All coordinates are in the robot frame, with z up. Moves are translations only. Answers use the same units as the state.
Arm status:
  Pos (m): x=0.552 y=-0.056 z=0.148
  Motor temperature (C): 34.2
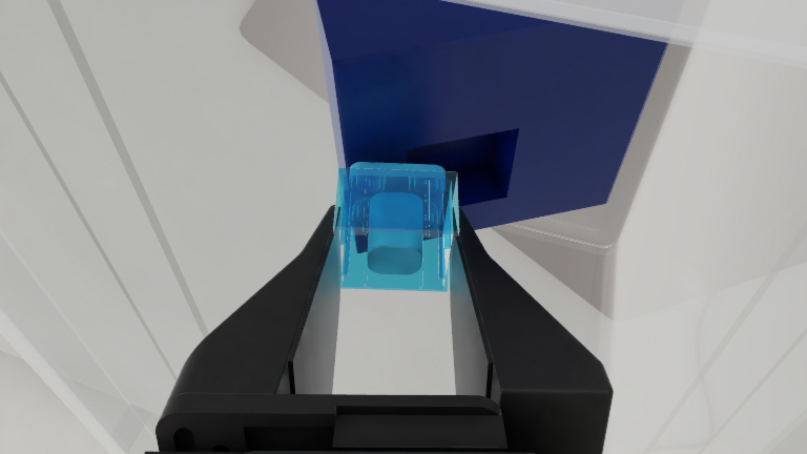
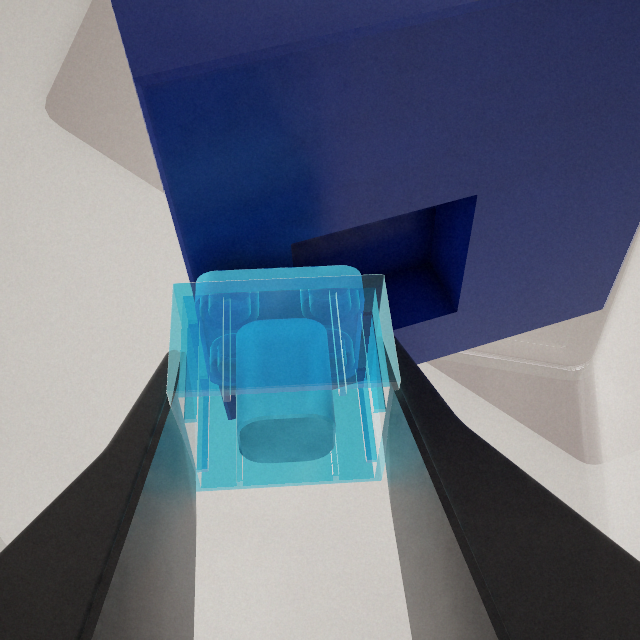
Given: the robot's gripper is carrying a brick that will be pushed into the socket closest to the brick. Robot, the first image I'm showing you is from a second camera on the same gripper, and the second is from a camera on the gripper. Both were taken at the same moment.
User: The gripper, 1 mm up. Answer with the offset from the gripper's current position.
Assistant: x=0.000 y=0.000 z=0.001
